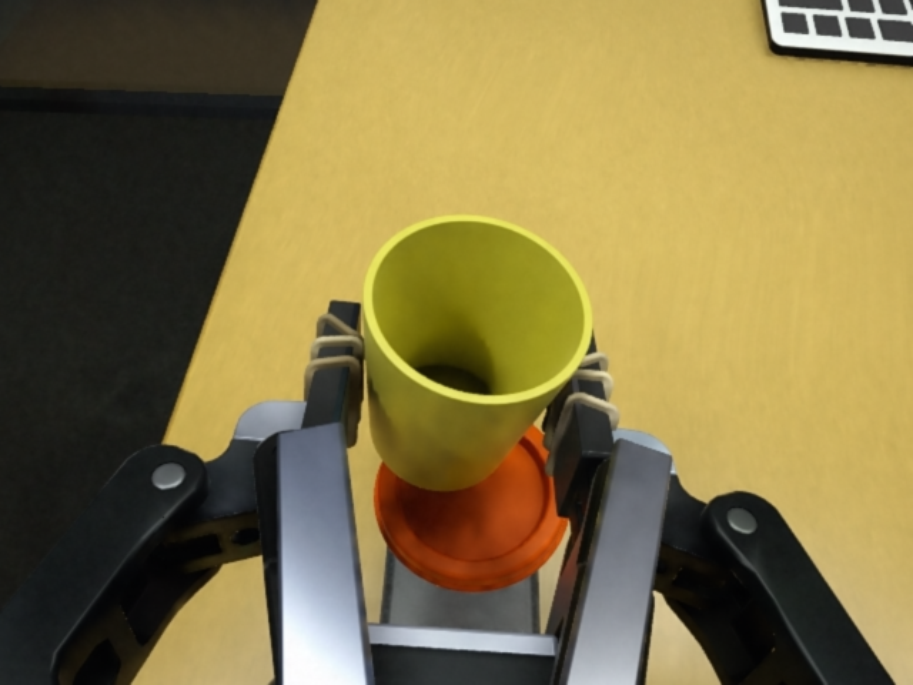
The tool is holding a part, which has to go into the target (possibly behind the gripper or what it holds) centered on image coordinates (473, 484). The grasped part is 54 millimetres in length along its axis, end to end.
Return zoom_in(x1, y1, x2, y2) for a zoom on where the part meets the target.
zoom_in(290, 200, 740, 650)
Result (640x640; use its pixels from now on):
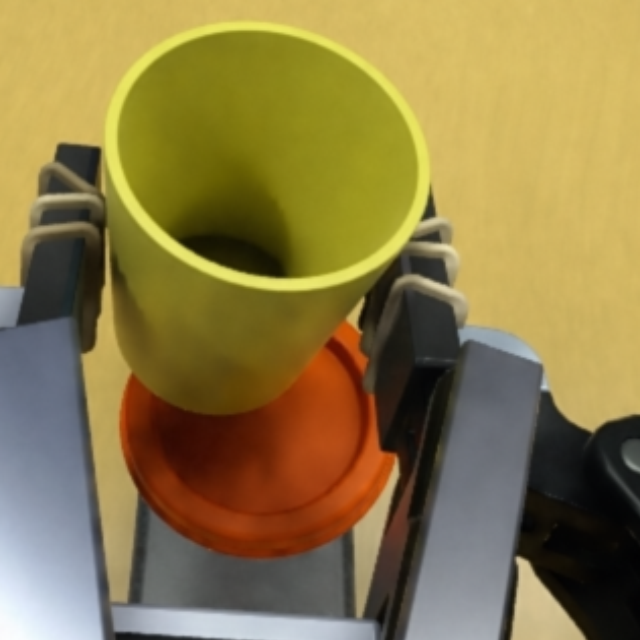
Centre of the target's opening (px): (260, 405)
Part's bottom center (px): (213, 321)
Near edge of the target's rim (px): (263, 513)
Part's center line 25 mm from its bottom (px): (236, 250)
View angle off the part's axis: 28°
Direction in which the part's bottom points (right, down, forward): [-0.16, 0.55, 0.82]
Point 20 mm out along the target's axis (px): (262, 353)
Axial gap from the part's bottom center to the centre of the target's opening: 11.1 mm
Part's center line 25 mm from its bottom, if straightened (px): (210, 244)
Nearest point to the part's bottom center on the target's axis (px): (261, 377)
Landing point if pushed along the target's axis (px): (215, 349)
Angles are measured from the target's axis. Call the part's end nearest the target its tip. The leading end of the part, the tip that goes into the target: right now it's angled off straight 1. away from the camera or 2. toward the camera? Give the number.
1
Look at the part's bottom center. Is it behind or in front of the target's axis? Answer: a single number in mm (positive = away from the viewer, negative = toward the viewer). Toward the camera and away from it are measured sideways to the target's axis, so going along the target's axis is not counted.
11.3
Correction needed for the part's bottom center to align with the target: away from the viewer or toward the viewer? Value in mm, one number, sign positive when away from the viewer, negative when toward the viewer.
-11.3
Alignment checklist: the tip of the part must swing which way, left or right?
right
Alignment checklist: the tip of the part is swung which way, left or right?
left
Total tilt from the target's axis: 10°
